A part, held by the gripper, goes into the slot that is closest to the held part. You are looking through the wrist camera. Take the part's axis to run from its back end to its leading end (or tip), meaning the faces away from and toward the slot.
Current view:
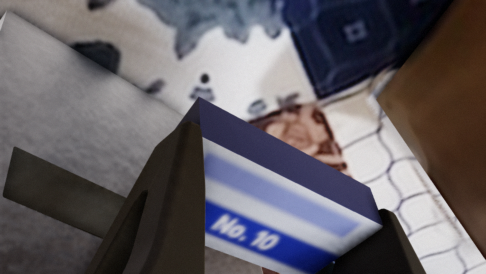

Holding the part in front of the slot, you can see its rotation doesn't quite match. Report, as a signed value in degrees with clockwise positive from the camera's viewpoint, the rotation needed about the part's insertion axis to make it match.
-2 degrees
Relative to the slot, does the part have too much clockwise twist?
Yes.
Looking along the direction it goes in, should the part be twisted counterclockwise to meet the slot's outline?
Yes.
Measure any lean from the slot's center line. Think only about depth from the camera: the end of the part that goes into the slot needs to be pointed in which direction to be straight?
Toward the camera
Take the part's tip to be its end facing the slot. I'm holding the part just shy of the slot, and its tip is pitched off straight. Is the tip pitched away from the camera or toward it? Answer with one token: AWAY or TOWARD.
AWAY
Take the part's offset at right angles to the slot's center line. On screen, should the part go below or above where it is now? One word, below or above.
above
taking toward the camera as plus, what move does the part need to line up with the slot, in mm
+1 mm
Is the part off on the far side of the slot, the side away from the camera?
Yes
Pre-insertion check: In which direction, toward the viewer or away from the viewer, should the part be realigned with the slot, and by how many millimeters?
Toward the viewer, 1 mm
